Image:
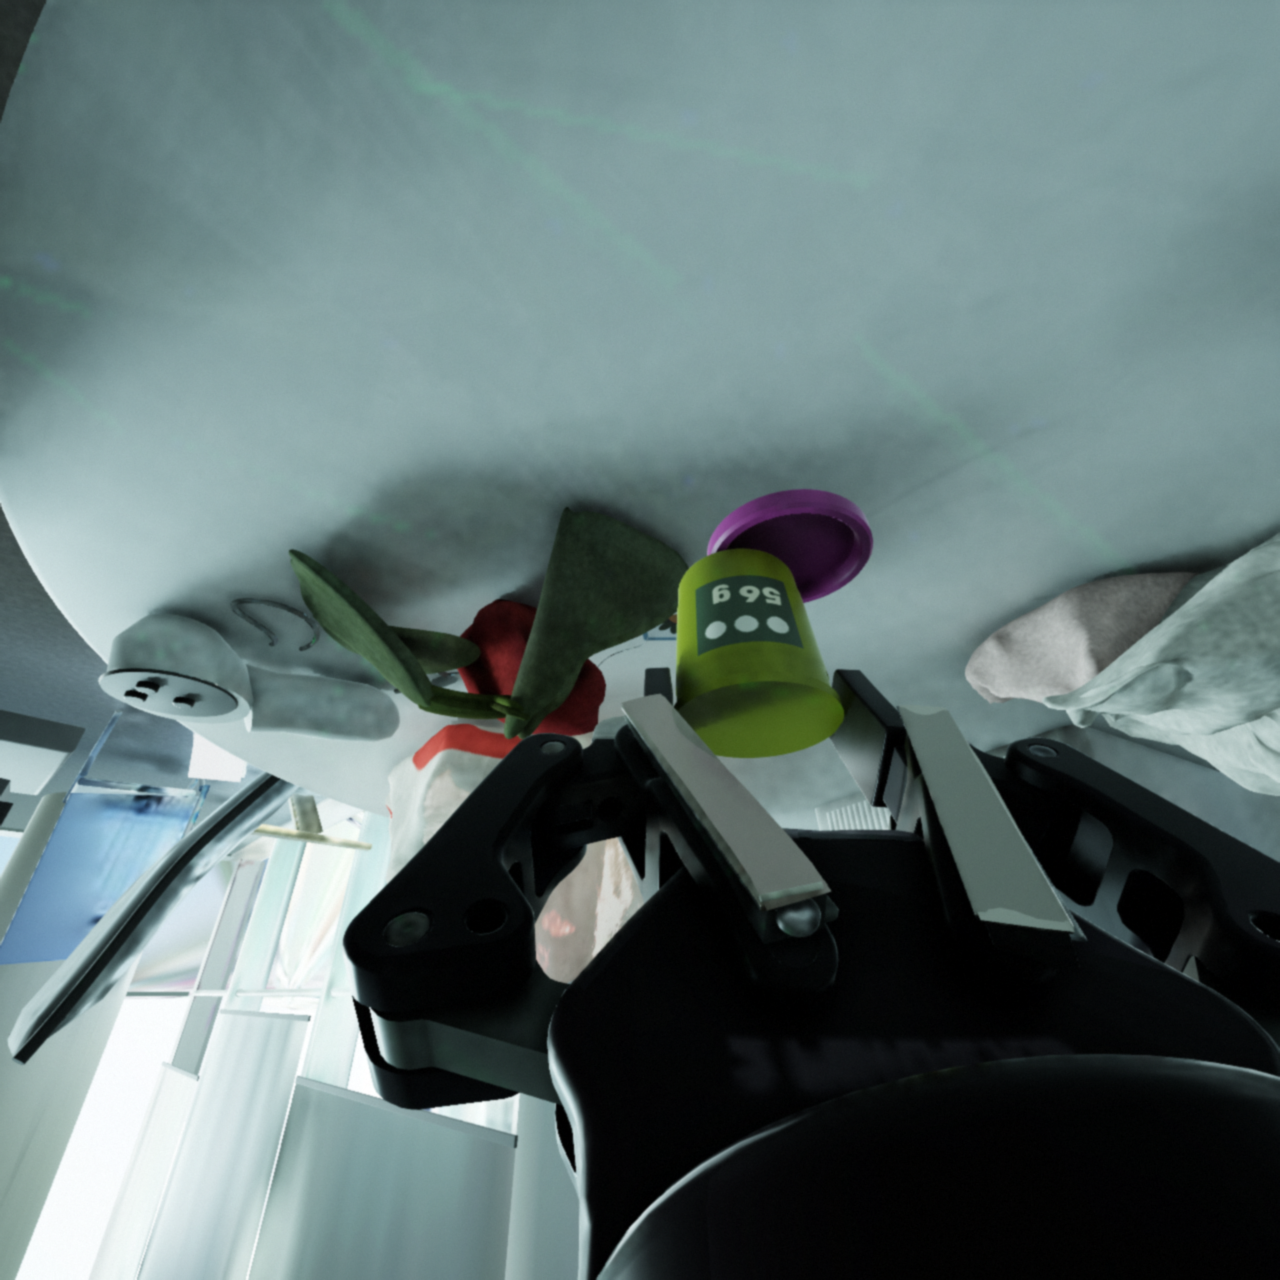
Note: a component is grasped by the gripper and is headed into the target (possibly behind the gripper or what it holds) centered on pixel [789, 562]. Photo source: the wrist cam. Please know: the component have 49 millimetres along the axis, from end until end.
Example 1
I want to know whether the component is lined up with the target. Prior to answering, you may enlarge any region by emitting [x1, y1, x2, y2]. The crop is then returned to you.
[520, 420, 920, 820]
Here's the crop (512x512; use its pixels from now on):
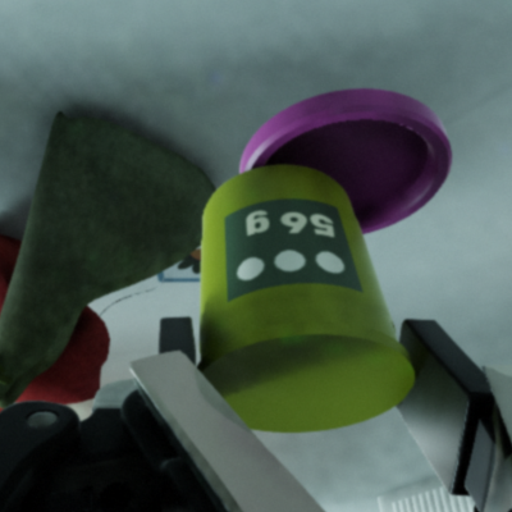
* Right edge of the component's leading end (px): (350, 202)
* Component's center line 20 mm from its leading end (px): (282, 278)
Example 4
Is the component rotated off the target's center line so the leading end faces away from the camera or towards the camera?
Away
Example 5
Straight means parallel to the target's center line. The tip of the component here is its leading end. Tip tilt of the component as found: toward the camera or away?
As found, the tip is tilted 3° away from the camera.
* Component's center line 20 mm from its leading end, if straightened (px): (282, 280)
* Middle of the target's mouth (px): (344, 182)
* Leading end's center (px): (275, 213)
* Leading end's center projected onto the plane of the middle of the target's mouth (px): (274, 206)
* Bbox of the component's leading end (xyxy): [202, 162, 349, 256]
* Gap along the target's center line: 2.4 mm
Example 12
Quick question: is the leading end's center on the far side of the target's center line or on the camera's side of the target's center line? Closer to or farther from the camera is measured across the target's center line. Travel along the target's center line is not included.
Far side
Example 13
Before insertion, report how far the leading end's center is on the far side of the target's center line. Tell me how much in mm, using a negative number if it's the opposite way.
5.4
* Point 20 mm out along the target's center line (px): (356, 250)
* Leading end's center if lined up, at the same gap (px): (346, 189)
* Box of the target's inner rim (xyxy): [257, 121, 435, 232]
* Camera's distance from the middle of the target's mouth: 18.8 cm
